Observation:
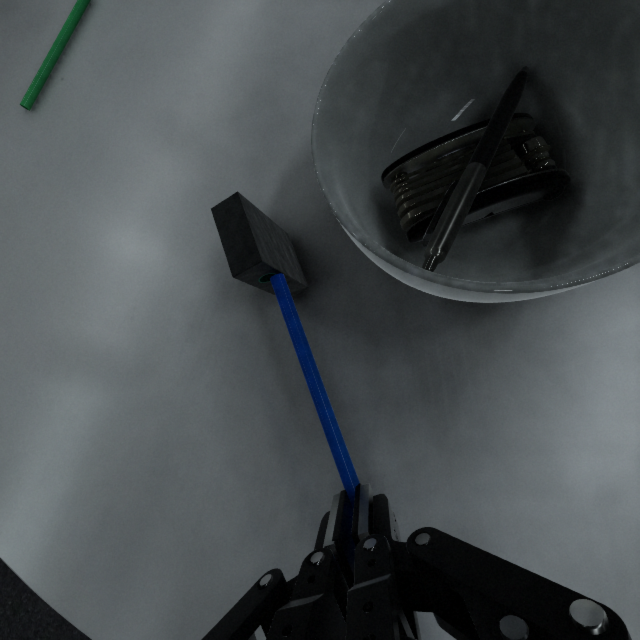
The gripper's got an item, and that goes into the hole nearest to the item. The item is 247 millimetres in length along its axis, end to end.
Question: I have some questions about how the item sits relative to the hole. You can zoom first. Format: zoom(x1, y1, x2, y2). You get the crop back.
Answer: zoom(230, 240, 330, 340)
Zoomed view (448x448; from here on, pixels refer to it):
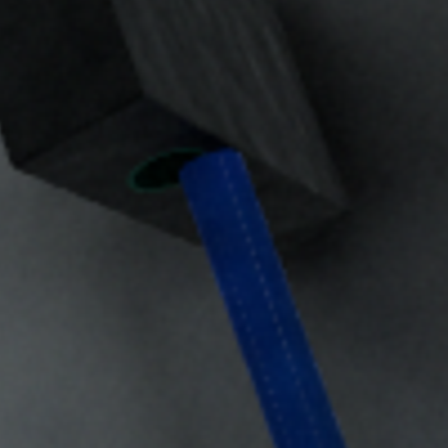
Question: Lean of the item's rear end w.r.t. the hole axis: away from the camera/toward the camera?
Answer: away
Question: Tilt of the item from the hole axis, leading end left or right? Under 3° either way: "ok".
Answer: ok
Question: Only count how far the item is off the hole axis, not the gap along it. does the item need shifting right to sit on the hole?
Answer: no
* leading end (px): [210, 165]
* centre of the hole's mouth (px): [168, 170]
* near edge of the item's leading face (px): [206, 153]
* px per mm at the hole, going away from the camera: 3.5
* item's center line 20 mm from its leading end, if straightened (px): [262, 311]
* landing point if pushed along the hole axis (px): [207, 159]
